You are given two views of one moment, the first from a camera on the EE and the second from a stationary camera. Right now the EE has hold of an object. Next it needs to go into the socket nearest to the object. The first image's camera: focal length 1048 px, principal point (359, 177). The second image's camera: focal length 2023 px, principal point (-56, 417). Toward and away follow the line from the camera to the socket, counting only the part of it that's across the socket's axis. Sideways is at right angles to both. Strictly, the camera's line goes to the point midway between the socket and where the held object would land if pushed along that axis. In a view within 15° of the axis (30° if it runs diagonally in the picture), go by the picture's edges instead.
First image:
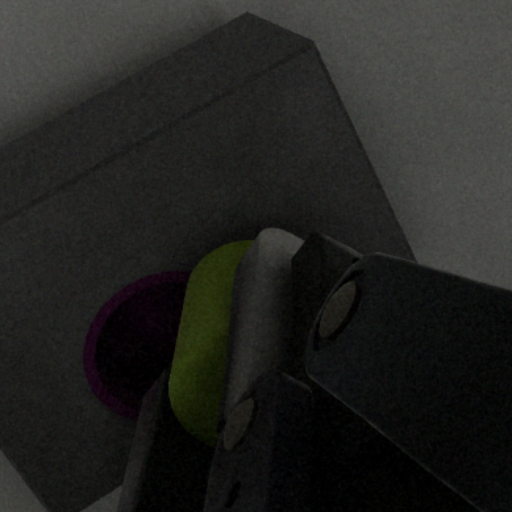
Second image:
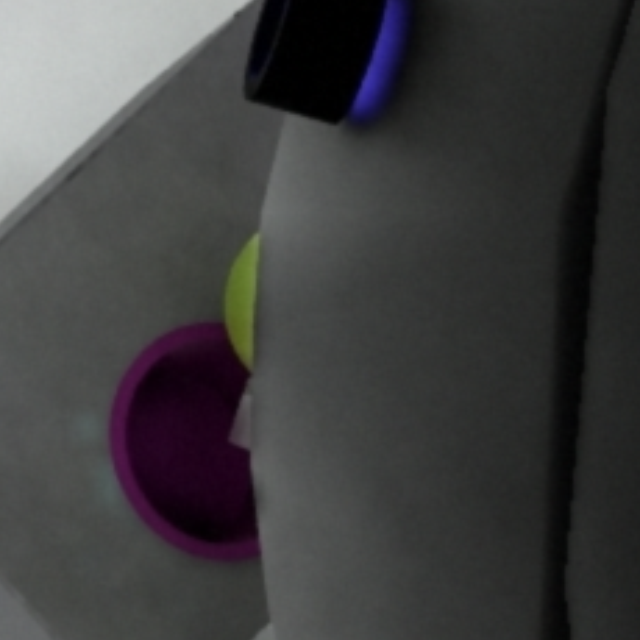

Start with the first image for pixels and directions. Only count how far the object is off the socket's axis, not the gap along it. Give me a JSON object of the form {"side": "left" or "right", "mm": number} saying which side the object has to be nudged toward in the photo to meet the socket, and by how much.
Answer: {"side": "left", "mm": 11.5}

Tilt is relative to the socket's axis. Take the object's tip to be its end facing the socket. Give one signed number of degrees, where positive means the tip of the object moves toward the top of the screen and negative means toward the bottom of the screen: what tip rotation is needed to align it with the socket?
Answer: -9

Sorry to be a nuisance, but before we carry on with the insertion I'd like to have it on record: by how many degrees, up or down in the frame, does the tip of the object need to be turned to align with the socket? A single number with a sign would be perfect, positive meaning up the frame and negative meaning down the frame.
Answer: -9°

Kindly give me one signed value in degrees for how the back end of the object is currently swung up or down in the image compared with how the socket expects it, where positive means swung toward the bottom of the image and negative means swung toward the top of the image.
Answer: +9°

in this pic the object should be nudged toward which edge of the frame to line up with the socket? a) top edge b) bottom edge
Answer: b

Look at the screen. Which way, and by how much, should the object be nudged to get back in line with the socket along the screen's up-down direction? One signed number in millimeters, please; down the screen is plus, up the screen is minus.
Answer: +9.6 mm

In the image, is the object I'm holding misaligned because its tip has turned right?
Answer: Yes
